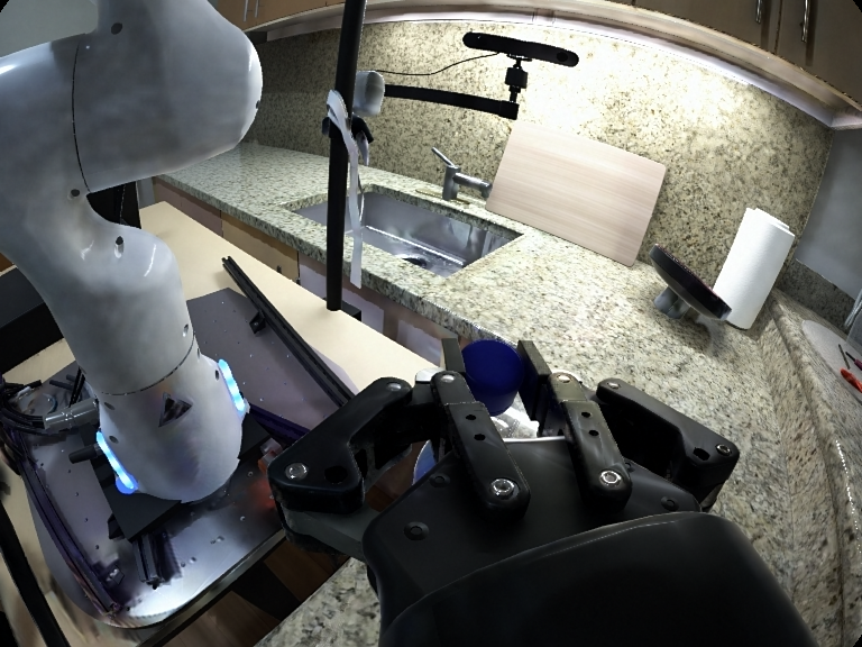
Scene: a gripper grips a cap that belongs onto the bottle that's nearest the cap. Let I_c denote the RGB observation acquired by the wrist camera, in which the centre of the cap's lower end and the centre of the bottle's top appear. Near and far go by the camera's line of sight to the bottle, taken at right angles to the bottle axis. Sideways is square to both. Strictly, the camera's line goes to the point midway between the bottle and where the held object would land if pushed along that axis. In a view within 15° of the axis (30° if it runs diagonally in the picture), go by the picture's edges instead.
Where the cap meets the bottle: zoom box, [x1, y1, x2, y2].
[390, 330, 550, 490]
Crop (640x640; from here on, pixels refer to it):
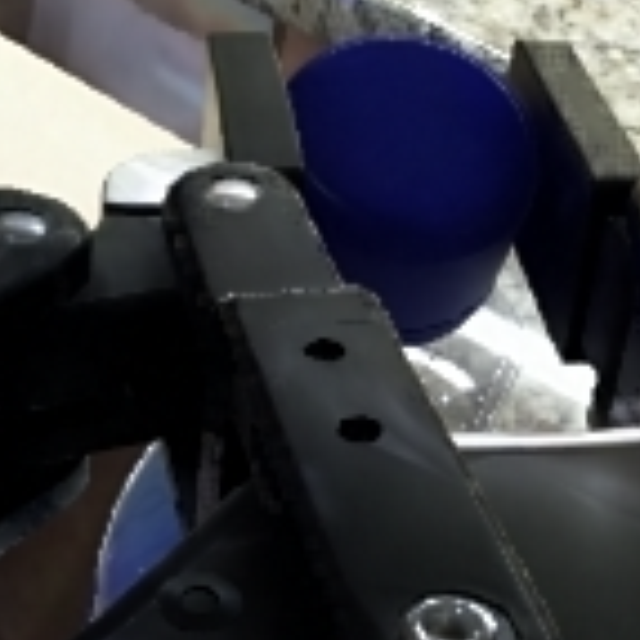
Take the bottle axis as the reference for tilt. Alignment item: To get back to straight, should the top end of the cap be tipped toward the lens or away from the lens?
The top end should be tipped 12° away from the lens.
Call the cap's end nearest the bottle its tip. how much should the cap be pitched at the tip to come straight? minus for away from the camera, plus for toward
+12°
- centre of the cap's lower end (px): x=378, y=240
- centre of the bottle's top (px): x=430, y=327
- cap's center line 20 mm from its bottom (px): x=407, y=138
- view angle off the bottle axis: 44°
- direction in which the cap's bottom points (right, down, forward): [-0.04, 0.69, 0.73]
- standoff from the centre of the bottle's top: 13.6 mm
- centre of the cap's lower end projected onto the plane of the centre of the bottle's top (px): x=353, y=315
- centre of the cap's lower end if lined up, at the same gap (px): x=458, y=252
